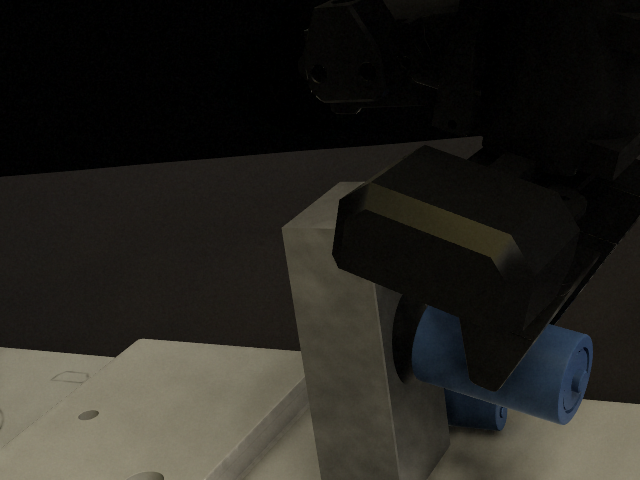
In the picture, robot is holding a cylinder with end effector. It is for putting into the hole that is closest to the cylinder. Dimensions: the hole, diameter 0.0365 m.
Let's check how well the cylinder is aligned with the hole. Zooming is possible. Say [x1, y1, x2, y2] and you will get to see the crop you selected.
[310, 180, 610, 480]
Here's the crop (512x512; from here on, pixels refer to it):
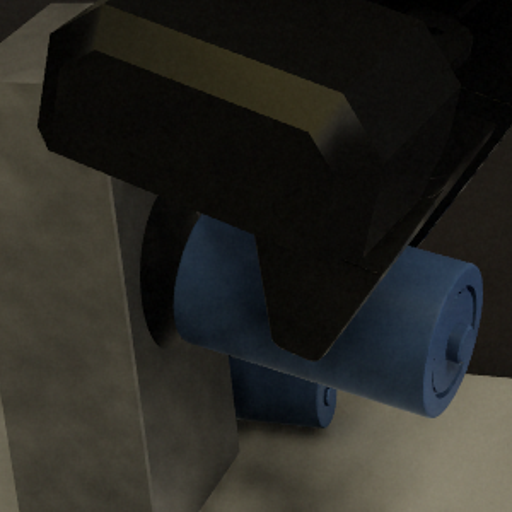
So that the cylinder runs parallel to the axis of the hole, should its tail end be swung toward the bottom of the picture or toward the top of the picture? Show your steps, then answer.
Leading end at (205,268)
50 mm back along its center line: (418,331)
If it were straight, that would be at (427,280)
The difference has a component of 51.5 px toward the bottom of the picture
At about 4.78 px/mm, that's 51.5 / 4.78 = 10.8 mm
Its tail end leans asin(10.8 / 50) = 12° that way, so its leading end points toward the top of the picture
=> Up
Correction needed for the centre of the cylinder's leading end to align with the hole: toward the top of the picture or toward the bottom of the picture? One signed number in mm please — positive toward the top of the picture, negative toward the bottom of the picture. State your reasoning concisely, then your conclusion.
Leading end at (205,268), hole at (172,266)
Gap along the axis ≈ 7.6 mm
Pushed straight in, it lands at (173,266)
Its miss has a component of 0.4 px toward the top of the picture
Scale that way ≈ 4.53 px/mm
Offset = 0.4 / 4.53 = 0.1 mm
=> -0.1
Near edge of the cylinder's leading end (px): (175,266)
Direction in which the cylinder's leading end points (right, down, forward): [-0.85, -0.23, 0.46]
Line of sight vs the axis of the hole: 68°
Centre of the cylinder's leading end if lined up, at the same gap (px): (204,268)
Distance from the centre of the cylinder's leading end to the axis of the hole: 0.5 mm
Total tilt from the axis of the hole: 13°
